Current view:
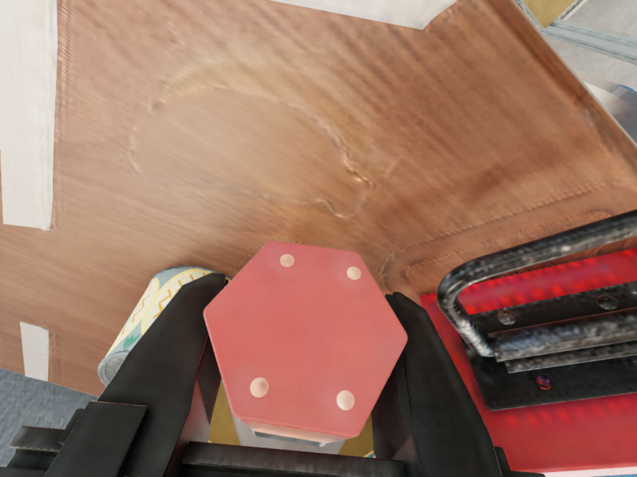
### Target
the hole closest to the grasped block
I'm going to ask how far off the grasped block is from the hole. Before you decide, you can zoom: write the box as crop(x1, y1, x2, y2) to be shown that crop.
crop(210, 217, 470, 477)
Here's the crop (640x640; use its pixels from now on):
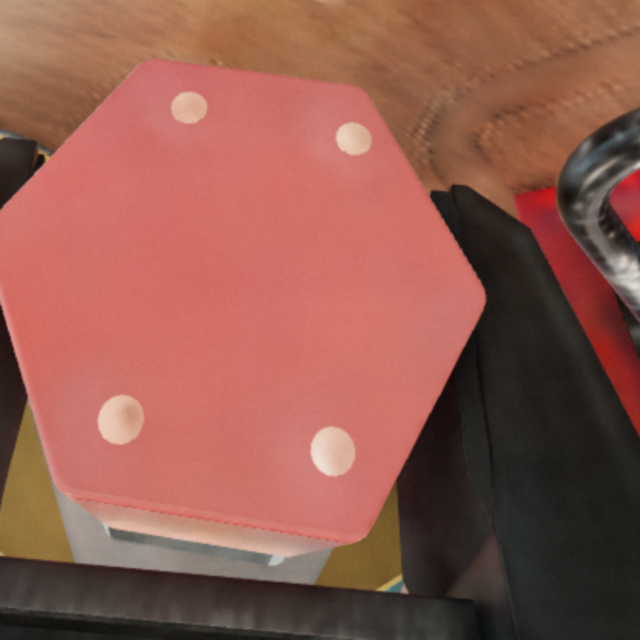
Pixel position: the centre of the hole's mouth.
[211, 395]
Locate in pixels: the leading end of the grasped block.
[219, 368]
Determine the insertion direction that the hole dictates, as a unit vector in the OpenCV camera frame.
[-0.11, 0.59, 0.80]
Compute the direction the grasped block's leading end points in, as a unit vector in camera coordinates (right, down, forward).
[-0.09, 0.55, 0.83]
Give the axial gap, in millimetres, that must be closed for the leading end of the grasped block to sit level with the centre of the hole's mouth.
Unclear when looking along the axis: probably 12 to 25 mm. A side view would help.
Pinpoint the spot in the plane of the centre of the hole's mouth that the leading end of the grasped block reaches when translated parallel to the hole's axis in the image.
[212, 399]
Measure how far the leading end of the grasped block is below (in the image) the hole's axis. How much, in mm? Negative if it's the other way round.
0.5
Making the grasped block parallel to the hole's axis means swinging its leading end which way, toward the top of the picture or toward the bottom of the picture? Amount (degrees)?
down, 3°
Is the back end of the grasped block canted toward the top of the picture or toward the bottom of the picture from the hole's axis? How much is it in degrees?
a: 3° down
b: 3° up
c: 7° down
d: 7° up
a
